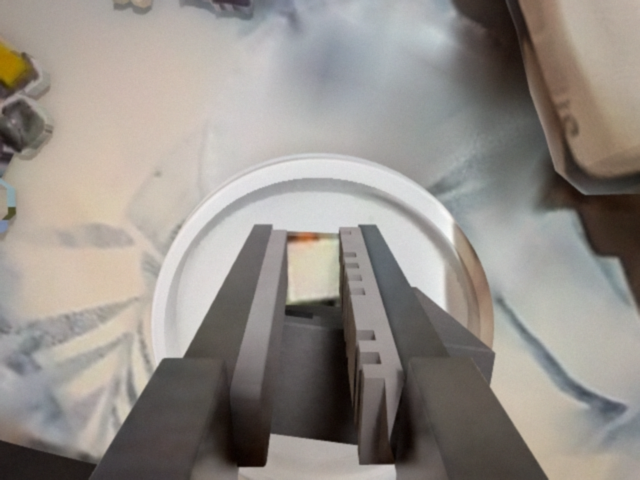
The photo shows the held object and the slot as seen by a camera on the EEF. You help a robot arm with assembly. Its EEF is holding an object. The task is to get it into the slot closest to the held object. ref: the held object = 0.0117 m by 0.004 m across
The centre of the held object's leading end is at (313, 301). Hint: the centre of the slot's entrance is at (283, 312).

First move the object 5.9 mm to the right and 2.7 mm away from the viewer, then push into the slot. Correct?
Not yet. That move goes the wrong way. Swing the object's back end 5 degrees to the right and 9 degrees away from the viewer, pivoting on its leading end. Turn it 3 degrees clockwise, as seen from its back end. Shift the object 5.9 mm to the left and 2.7 mm away from the viewer. Then push it straight in.

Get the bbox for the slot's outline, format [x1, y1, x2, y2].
[252, 305, 313, 319]

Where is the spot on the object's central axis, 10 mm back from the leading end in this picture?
(315, 255)

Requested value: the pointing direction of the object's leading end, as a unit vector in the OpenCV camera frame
[-0.05, 0.97, 0.23]

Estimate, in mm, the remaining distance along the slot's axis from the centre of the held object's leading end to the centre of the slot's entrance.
3.6 mm

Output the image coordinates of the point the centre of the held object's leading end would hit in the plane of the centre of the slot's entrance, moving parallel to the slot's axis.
(311, 319)

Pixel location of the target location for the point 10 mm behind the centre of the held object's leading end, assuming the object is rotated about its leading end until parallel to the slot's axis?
(319, 253)
